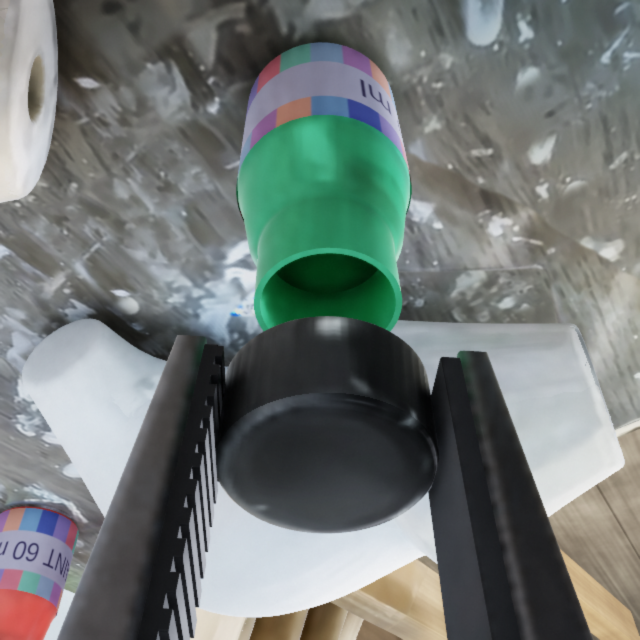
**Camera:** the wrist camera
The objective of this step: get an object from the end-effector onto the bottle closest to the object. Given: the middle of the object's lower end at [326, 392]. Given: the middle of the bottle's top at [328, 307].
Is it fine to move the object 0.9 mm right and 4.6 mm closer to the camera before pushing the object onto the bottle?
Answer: No. Swing the object's rear end 3° farther from the camera, pivoting on its leading end. Then make that move, and guide it straight on.
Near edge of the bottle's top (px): [326, 247]
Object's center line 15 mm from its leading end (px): [326, 462]
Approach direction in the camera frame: [-0.02, -0.69, 0.72]
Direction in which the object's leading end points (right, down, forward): [0.00, -0.65, 0.76]
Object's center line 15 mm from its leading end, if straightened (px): [328, 465]
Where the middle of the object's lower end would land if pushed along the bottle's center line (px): [324, 324]
